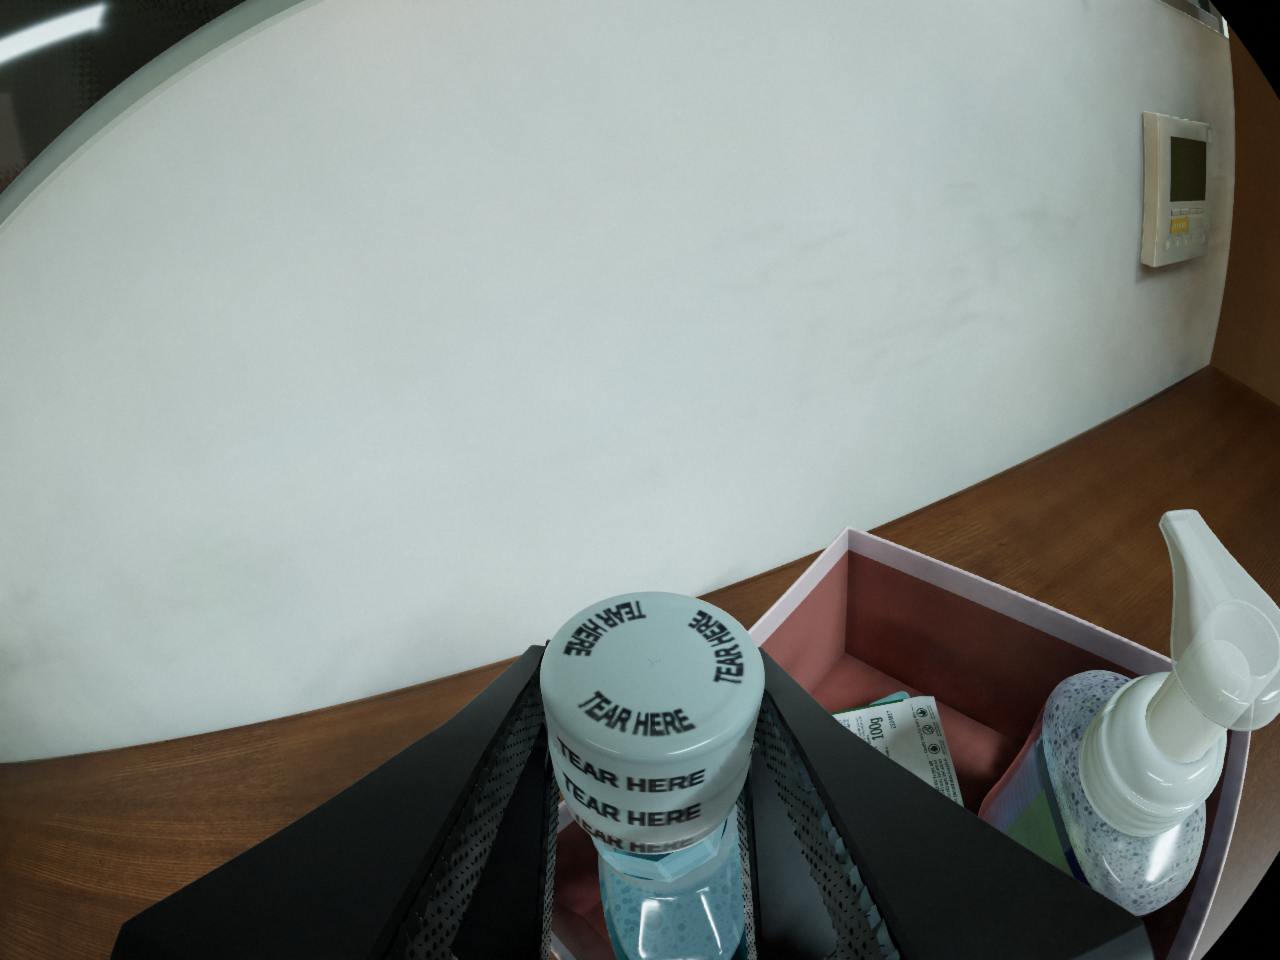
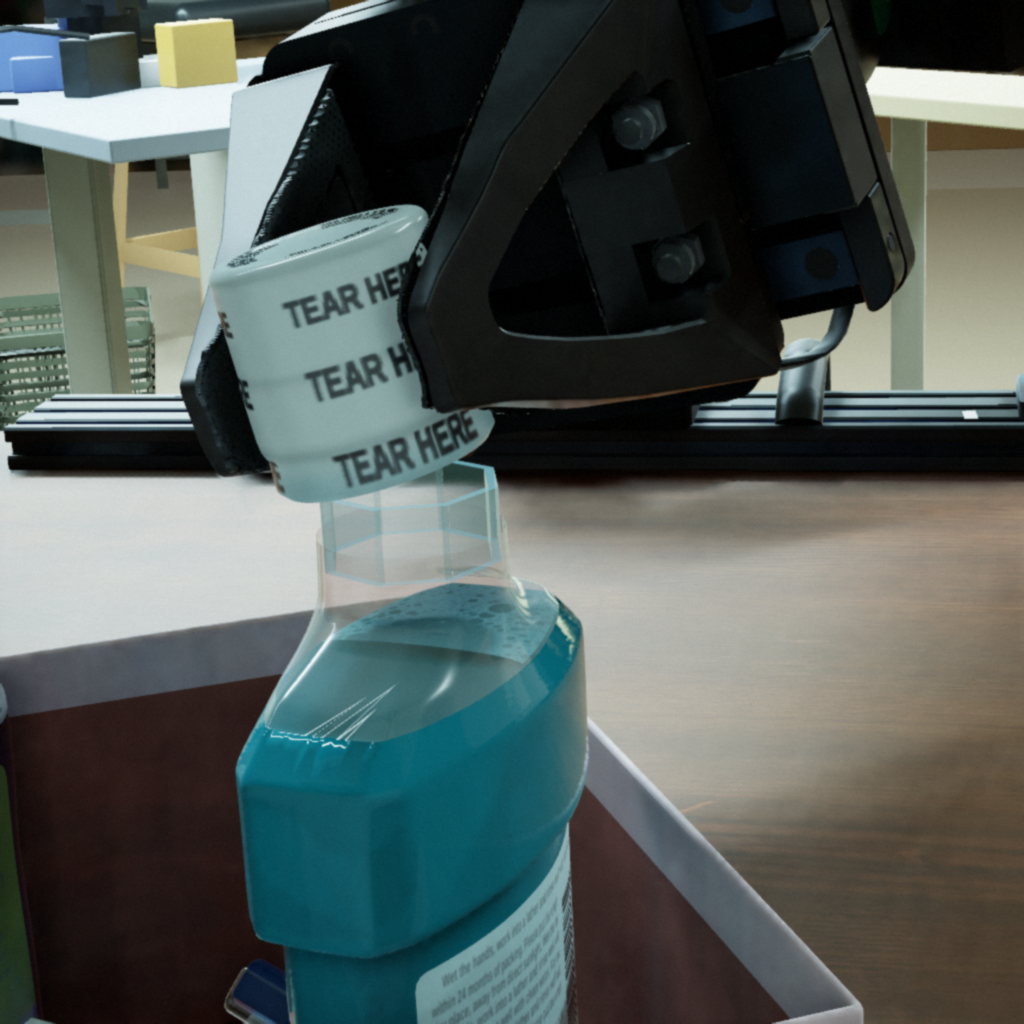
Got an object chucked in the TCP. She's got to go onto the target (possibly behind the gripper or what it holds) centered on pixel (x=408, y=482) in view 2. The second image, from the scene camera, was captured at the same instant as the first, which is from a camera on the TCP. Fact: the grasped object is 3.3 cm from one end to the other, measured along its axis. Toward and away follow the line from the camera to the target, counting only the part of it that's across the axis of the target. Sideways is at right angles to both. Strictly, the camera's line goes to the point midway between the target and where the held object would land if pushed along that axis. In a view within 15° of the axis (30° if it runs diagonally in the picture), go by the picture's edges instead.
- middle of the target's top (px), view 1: x=649, y=802
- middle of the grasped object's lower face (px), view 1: x=650, y=776
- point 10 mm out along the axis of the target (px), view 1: x=636, y=781
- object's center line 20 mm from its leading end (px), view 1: x=651, y=714
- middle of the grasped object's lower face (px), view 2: x=388, y=461
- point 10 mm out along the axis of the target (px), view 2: x=403, y=413
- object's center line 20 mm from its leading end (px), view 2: x=343, y=325
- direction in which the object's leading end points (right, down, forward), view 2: [0.29, 0.92, 0.26]
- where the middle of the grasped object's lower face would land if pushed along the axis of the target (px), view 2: x=389, y=489
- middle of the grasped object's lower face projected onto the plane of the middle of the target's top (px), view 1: x=655, y=785
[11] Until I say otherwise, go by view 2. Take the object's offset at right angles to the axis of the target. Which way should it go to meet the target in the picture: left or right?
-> Right
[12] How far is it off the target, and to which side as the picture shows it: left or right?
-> 2.6 mm to the left
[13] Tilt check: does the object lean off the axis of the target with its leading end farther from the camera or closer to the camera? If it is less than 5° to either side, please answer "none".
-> none
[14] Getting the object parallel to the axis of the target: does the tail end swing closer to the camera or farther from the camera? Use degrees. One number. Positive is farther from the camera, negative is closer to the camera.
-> -2
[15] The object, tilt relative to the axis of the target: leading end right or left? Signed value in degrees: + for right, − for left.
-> 14
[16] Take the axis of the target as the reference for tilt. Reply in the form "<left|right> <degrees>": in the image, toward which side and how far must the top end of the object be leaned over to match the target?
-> right 14
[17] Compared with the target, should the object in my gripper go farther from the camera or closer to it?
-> It should go farther from the camera.
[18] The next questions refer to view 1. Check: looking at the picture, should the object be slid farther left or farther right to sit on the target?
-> Farther left
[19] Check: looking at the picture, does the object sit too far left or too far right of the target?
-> Too far right
